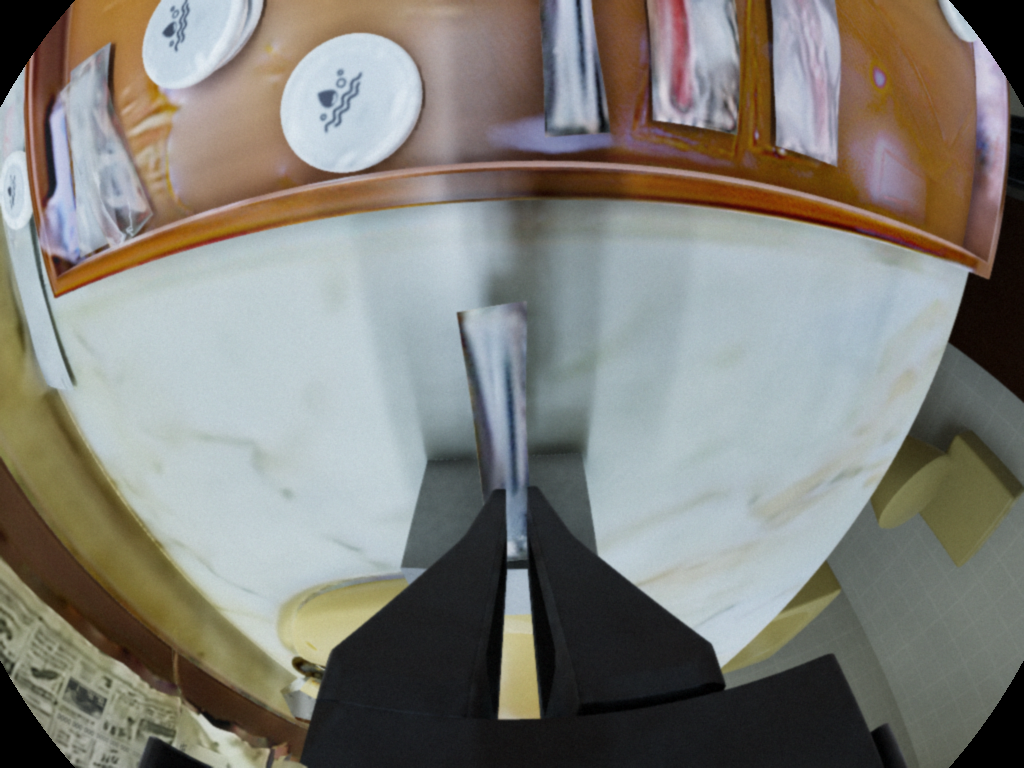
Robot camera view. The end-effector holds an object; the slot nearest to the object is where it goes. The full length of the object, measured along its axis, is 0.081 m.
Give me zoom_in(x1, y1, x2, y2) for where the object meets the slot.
zoom_in(390, 400, 600, 610)
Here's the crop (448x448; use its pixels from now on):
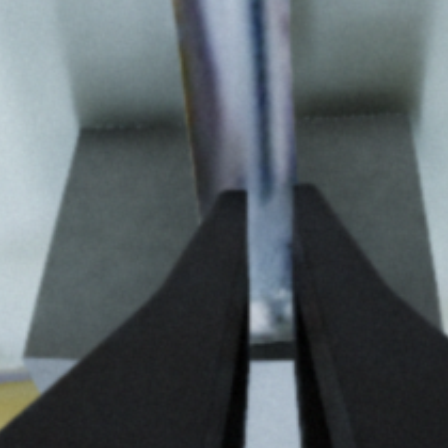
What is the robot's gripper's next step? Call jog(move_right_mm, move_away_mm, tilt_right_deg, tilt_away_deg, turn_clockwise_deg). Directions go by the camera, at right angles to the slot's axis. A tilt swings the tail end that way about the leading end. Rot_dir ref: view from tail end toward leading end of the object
jog(0.5, 4.6, -2, -12, 0)
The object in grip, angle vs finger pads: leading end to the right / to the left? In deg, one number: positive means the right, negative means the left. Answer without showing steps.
3
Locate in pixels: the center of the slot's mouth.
(263, 330)
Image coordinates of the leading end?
(262, 345)
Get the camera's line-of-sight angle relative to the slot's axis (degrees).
34
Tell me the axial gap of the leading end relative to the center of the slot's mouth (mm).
3.0
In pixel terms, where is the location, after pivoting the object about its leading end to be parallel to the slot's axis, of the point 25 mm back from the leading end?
(246, 243)
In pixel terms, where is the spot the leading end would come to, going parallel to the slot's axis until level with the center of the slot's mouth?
(263, 355)
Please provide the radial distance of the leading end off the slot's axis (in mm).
4.7
